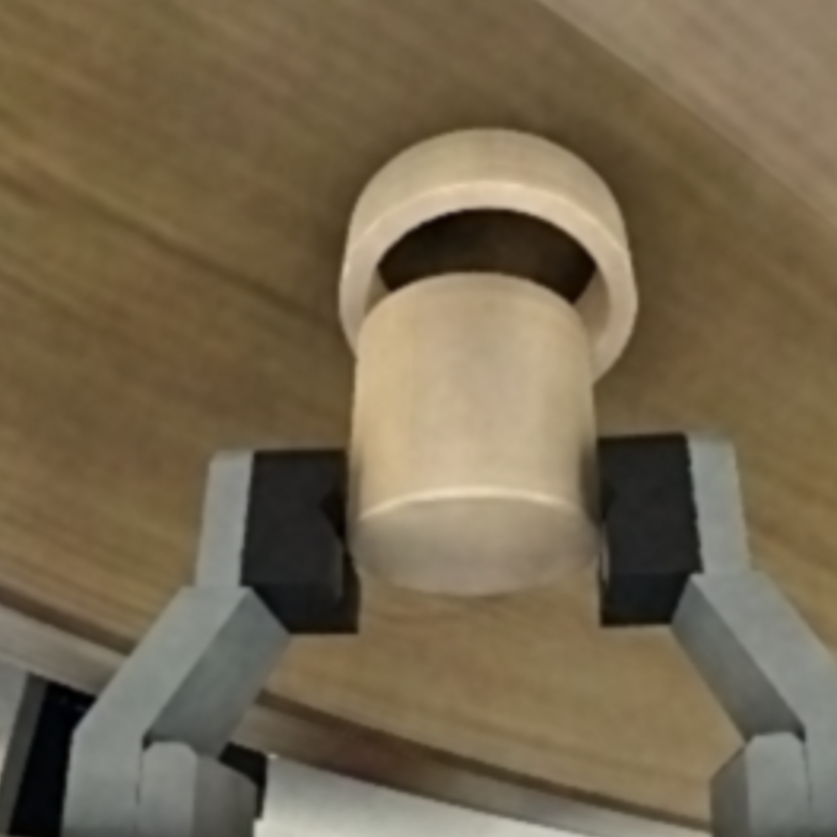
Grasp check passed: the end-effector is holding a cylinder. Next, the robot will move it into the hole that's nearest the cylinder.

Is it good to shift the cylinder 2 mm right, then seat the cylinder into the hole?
No. Swing the cylinder's rear end 13 degrees closer to the camera, pivoting on its leading end. Then make that move, and push it straight in.

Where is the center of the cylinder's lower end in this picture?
(472, 342)

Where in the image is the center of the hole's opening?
(487, 312)

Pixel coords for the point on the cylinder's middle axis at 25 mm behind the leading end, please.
(474, 520)

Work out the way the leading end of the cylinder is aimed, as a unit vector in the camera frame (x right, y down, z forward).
[0.00, -0.84, 0.54]

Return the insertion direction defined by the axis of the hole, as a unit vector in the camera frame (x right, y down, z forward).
[0.02, -0.69, 0.72]

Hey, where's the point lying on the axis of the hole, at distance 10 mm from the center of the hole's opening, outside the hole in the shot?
(487, 362)

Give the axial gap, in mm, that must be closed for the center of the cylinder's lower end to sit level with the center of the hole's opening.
7 mm

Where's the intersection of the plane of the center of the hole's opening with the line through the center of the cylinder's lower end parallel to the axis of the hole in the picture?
(473, 307)

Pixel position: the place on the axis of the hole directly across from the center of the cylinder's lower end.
(487, 347)
